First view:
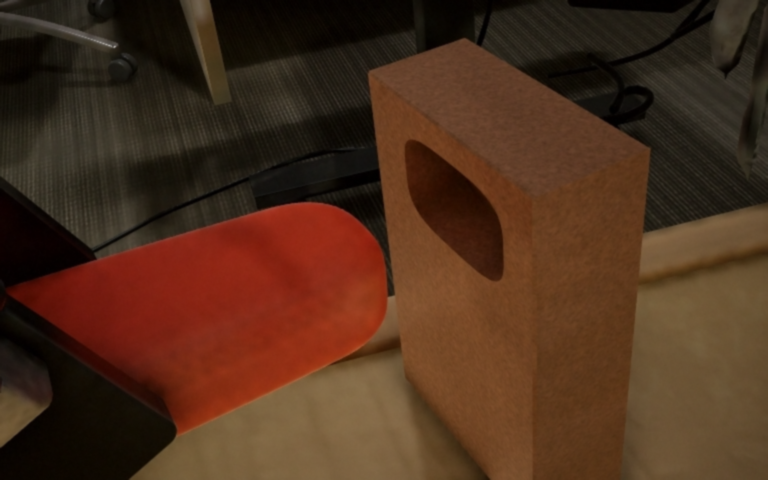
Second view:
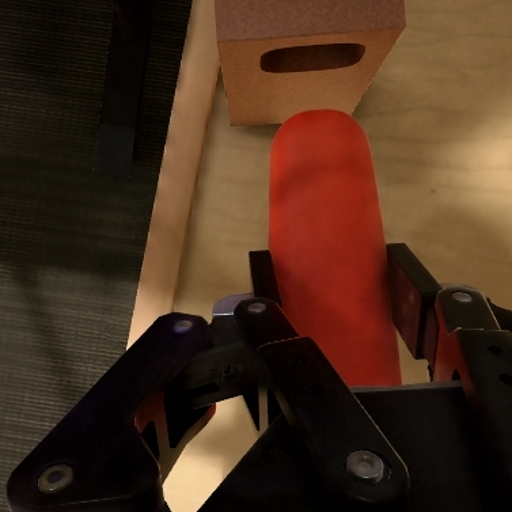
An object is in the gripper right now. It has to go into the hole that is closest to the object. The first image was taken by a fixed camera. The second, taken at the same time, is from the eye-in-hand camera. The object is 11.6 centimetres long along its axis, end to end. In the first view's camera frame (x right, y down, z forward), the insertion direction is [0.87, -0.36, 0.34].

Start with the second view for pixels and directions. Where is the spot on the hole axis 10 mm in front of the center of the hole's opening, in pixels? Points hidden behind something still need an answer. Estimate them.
[313, 87]

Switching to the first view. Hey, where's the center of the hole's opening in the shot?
[451, 208]

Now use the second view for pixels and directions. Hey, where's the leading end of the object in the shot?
[315, 114]

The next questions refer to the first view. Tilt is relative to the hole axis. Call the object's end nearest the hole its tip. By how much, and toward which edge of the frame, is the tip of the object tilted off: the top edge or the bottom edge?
2° toward the bottom edge

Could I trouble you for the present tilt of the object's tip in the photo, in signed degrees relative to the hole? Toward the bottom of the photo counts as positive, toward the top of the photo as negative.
+2°

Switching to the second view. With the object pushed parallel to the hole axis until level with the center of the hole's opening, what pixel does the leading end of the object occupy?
[312, 62]

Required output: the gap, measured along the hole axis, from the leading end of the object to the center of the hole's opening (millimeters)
18.3 mm

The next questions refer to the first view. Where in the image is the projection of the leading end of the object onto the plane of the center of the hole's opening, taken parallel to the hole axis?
[453, 220]

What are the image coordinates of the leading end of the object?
[372, 254]

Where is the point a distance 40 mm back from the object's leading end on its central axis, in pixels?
[172, 329]

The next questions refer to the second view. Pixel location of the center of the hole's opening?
[311, 58]

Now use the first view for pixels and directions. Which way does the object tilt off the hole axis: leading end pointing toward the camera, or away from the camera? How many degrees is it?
away, 2°

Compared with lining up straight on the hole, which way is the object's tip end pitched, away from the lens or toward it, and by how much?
Away from the lens, 2°

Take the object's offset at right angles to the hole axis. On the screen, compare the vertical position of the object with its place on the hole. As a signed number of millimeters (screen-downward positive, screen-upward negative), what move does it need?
-2.4 mm

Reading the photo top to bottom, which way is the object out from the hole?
Toward the bottom

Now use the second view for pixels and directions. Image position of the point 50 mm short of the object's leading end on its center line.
[325, 257]

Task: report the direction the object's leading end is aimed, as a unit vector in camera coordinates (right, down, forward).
[-0.06, -1.00, 0.08]
